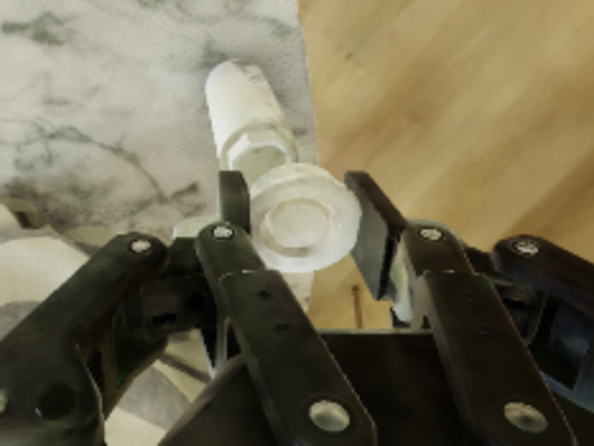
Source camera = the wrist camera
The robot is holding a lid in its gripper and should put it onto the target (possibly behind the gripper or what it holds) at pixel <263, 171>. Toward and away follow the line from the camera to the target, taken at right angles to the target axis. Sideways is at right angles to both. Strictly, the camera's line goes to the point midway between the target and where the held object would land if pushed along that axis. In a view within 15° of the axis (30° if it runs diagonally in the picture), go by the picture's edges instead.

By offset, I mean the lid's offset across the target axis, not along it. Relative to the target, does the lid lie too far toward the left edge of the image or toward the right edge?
It lies too far toward the right edge.
